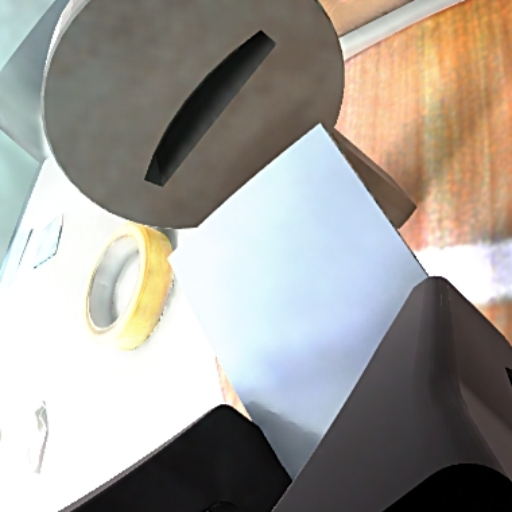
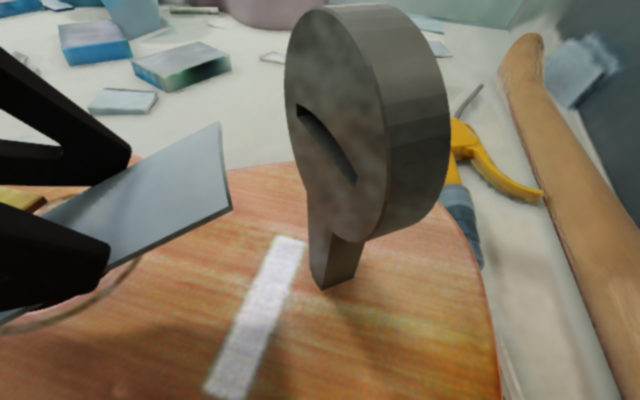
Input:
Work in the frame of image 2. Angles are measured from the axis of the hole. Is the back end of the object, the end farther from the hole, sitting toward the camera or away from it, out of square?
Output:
Away from it
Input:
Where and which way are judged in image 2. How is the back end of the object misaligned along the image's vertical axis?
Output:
Tilted down
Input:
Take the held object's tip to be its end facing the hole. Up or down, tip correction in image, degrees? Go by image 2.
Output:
Down 15°
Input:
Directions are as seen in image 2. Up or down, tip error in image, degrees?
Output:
Up 15°
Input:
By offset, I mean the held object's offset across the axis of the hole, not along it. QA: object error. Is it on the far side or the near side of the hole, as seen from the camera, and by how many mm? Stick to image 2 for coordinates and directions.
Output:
Far side, 0.6 mm
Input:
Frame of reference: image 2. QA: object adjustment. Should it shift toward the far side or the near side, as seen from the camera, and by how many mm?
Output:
Near side, 0.6 mm
